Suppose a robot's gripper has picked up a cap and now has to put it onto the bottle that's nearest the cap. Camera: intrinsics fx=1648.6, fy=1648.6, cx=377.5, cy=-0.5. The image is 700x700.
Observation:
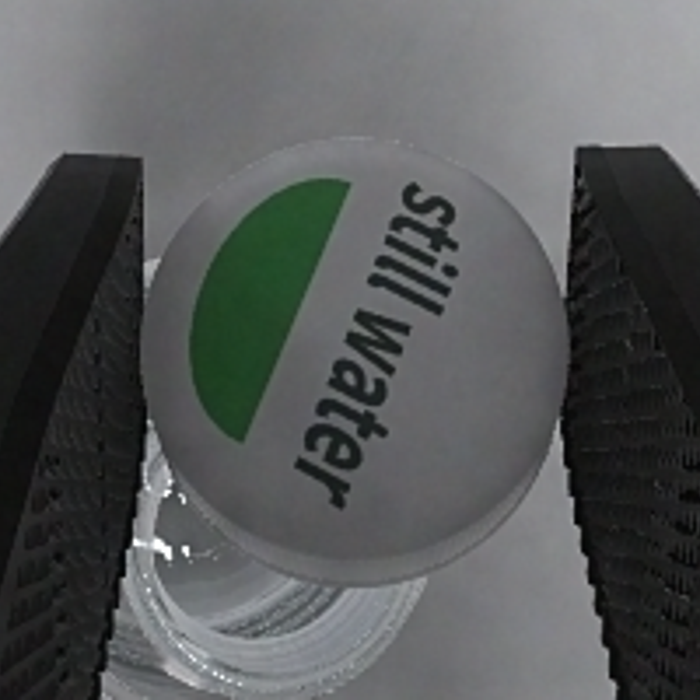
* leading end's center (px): (355, 376)
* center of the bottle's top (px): (279, 541)
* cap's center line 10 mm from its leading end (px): (354, 339)
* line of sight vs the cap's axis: 15°
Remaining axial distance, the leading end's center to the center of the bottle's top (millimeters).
Hard to tell from nearly end-on: probably 9 to 25 mm. A look from the side would help.
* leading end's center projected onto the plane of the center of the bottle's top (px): (322, 373)
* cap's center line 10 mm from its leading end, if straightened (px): (377, 378)
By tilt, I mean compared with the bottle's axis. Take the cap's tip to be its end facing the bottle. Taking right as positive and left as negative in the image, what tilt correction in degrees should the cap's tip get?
-9°
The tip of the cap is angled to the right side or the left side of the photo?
It is angled to the right side.
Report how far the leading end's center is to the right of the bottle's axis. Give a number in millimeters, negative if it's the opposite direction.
3.6
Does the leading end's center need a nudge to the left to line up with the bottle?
yes
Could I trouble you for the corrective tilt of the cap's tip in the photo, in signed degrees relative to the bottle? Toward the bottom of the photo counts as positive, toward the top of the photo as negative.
-16°
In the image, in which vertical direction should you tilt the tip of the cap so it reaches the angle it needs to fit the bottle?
Up
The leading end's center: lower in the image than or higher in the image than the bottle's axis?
higher
